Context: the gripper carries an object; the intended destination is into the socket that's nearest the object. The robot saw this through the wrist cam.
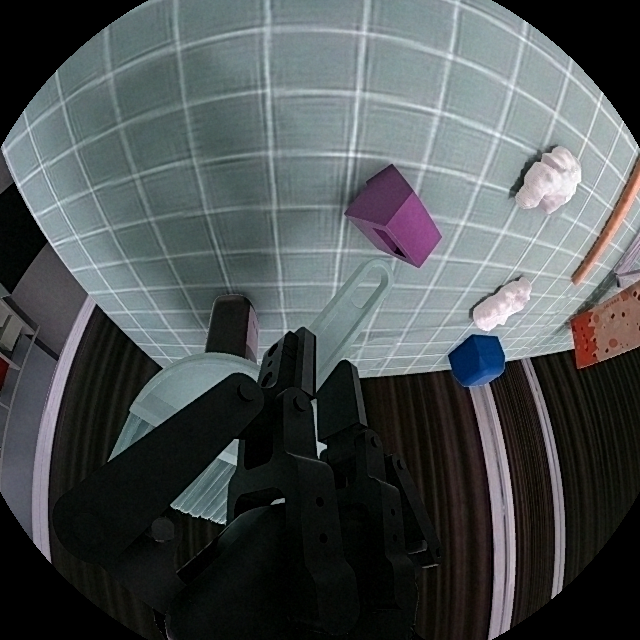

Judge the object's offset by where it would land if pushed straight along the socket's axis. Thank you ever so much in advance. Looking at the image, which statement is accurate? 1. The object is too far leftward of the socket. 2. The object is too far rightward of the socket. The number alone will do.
2
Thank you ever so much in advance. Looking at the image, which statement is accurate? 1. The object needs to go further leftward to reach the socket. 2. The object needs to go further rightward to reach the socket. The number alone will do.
1
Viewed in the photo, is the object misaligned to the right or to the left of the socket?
Right
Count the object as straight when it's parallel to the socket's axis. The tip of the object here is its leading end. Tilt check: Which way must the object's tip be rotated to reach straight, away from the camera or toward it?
The tip must be rotated 13° toward the camera.
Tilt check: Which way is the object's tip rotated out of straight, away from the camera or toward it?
The tip is rotated 13° away from the camera.
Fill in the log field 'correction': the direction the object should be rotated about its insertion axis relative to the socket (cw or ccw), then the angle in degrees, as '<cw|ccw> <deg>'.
cw 14
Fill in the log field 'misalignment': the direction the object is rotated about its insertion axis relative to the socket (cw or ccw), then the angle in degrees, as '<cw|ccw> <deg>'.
ccw 14
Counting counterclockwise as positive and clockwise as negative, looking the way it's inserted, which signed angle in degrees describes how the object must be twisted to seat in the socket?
-14°
